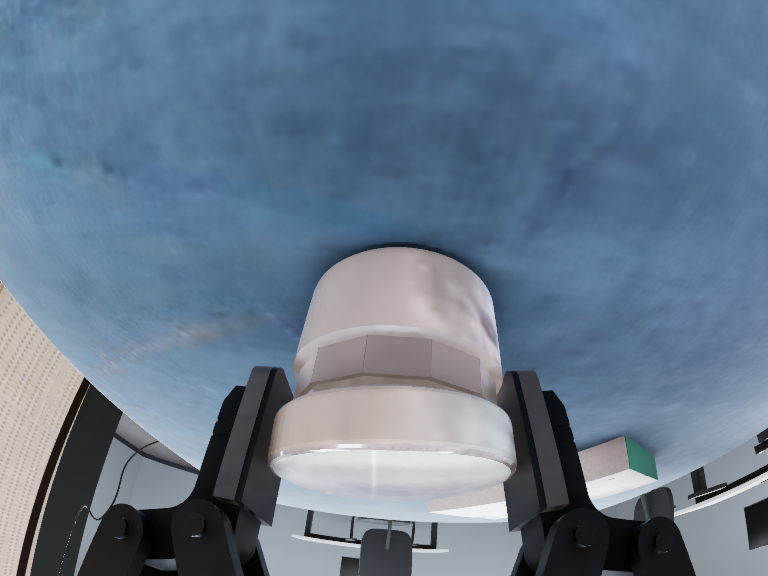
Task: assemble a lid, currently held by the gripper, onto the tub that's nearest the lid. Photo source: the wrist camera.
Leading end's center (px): (392, 435)
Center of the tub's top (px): (394, 421)
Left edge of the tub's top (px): (294, 410)
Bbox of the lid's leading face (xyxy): [275, 381, 511, 464]
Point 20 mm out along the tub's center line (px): (387, 497)
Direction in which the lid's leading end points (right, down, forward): [0.03, -0.74, 0.68]
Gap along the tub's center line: 4.1 mm
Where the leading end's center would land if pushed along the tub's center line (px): (393, 420)
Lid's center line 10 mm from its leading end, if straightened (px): (389, 473)

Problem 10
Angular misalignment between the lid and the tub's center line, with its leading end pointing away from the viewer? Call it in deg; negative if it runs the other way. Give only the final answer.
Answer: 0.2

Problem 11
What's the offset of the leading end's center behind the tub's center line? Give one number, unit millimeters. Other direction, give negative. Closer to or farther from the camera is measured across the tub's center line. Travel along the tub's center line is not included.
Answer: -0.8

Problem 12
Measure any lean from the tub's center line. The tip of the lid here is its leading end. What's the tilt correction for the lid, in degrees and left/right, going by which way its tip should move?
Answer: 3.1° right

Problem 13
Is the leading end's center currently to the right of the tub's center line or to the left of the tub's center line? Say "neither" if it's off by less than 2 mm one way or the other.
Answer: neither
